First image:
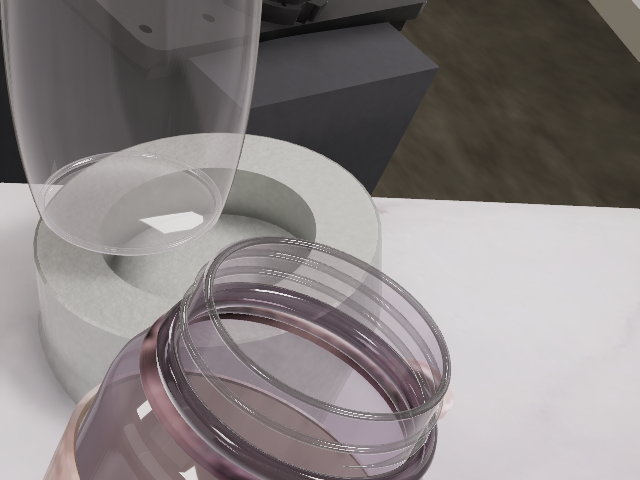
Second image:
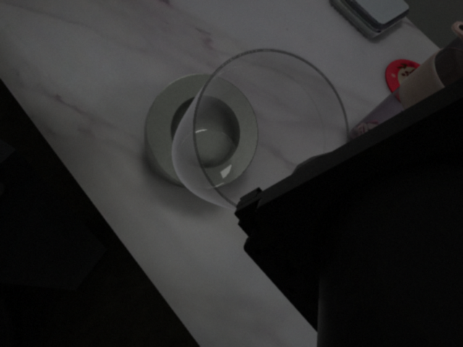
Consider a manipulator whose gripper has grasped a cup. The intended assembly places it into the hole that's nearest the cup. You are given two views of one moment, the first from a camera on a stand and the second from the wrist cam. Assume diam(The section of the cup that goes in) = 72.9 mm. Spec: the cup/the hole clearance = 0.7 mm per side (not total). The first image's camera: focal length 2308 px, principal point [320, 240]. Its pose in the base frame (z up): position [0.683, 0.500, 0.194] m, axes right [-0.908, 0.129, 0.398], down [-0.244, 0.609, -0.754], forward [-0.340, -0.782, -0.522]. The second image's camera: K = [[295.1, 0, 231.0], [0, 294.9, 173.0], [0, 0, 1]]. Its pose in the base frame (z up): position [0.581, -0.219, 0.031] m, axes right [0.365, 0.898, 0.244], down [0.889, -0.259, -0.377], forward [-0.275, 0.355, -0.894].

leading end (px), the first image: [130, 205]
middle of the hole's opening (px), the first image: [207, 232]
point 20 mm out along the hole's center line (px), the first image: [204, 185]
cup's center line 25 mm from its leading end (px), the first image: [130, 143]
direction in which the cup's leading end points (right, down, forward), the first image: [-0.05, 0.83, 0.56]
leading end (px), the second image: [207, 157]
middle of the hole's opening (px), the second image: [206, 132]
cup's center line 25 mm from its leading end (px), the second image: [213, 155]
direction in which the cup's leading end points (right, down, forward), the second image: [-0.30, 0.03, 0.95]
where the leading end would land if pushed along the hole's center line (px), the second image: [205, 158]
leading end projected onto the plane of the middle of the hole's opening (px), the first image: [131, 224]
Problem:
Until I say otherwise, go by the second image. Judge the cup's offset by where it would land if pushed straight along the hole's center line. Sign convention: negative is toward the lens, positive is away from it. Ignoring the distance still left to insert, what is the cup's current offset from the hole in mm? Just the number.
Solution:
-7
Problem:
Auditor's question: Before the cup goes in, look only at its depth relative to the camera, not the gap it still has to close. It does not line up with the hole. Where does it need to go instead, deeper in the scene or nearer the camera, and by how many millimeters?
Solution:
Deeper in the scene, 7 mm
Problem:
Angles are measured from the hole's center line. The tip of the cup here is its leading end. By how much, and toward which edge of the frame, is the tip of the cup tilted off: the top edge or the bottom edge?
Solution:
4.4° toward the bottom edge
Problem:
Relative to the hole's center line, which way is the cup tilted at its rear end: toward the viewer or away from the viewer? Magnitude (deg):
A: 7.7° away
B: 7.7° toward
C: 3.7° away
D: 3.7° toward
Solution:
D
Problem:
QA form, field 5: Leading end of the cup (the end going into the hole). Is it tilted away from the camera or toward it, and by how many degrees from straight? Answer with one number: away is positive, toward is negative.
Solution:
3.7°
